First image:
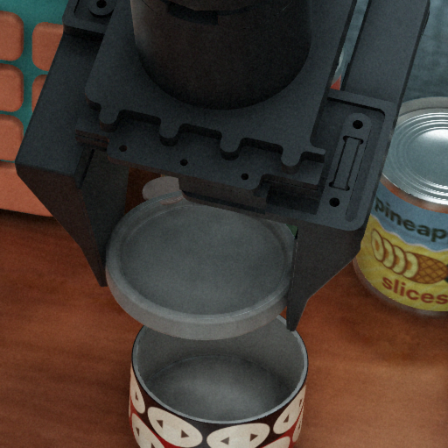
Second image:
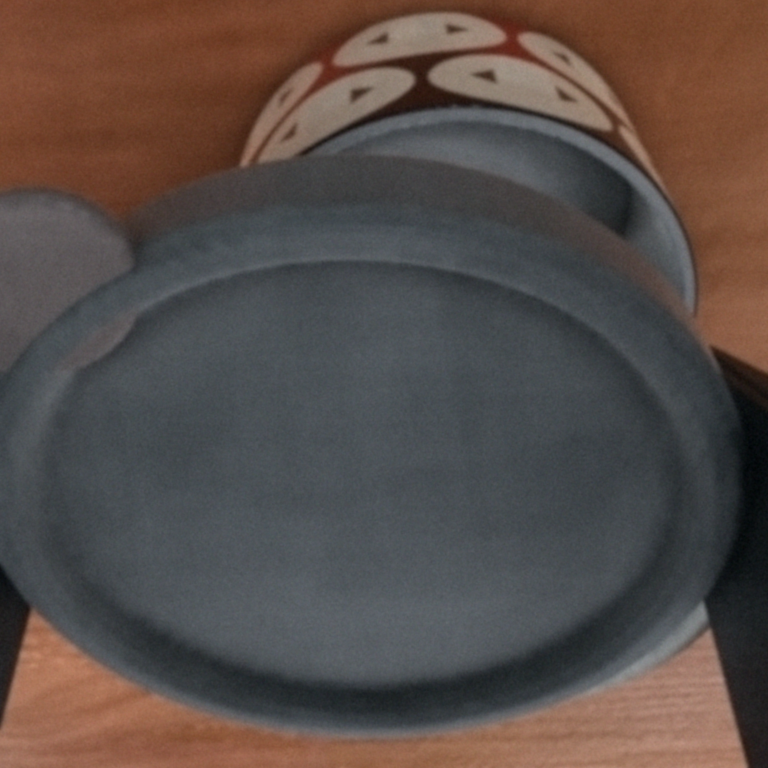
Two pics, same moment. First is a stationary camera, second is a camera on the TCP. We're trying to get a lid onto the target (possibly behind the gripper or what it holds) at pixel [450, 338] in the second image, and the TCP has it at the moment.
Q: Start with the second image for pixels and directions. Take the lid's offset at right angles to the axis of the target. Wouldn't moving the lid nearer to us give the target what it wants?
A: No
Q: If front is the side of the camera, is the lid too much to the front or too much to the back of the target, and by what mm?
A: Too much to the front, 8.5 mm.
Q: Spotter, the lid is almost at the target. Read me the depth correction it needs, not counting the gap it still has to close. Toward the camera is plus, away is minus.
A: -8.5 mm
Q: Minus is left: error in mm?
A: -10.5 mm
